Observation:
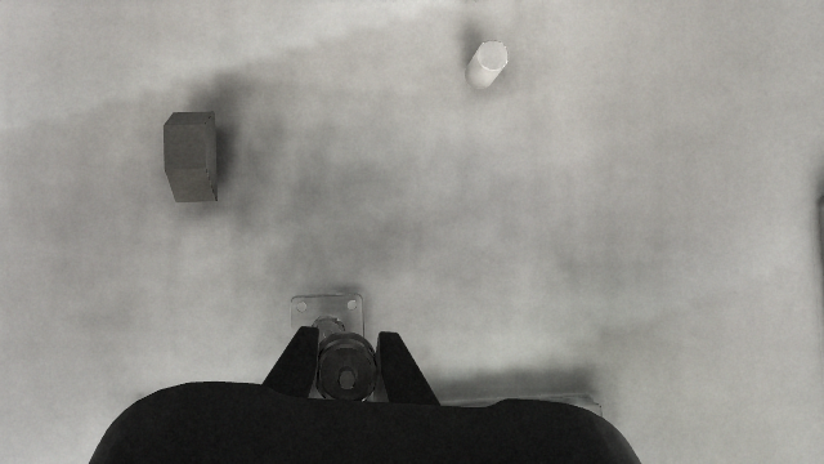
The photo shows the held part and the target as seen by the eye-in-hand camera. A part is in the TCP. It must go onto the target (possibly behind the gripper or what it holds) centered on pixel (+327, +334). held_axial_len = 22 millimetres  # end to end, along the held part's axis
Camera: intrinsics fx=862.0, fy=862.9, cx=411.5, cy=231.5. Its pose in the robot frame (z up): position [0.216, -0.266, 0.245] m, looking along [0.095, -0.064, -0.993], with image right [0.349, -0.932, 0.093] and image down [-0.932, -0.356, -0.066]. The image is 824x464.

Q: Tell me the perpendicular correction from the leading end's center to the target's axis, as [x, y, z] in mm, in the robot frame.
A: [4.5, 5.7, 0.0]

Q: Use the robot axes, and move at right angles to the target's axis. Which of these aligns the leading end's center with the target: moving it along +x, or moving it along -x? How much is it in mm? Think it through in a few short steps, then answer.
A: Move right ≈ -3.8 mm, along [0.35, -0.94, 0.00]
Move down in the image ≈ -6.2 mm, along [-0.94, -0.35, 0.00]
x: -3.8 × 0.35 + -6.2 × -0.94 = 4.5 mm
Final answer: +x, 4.5 mm

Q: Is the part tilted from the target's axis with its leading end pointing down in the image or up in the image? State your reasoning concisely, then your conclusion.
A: Leading end at (344, 363)
20 mm back along its center line: (346, 378)
If it were straight, that would be at (346, 372)
The difference has a component of 6.3 px down in the image
At about 5.04 px/mm, that's 6.3 / 5.04 = 1.2 mm
Its tail end leans asin(1.2 / 20) = 3° that way, so its leading end points up in the image
Final answer: up

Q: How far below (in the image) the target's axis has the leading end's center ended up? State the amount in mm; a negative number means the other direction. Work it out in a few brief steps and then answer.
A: Leading end at (344, 363), target at (327, 334)
Gap along the axis ≈ 5.3 mm
Pushed straight on, it lands at (344, 361)
Its miss has a component of 27.3 px down in the image
Scale that way ≈ 4.39 px/mm
Offset = 27.3 / 4.39 = 6.2 mm
Final answer: 6.2

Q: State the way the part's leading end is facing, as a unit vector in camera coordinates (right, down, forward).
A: [-0.10, 0.00, 0.99]
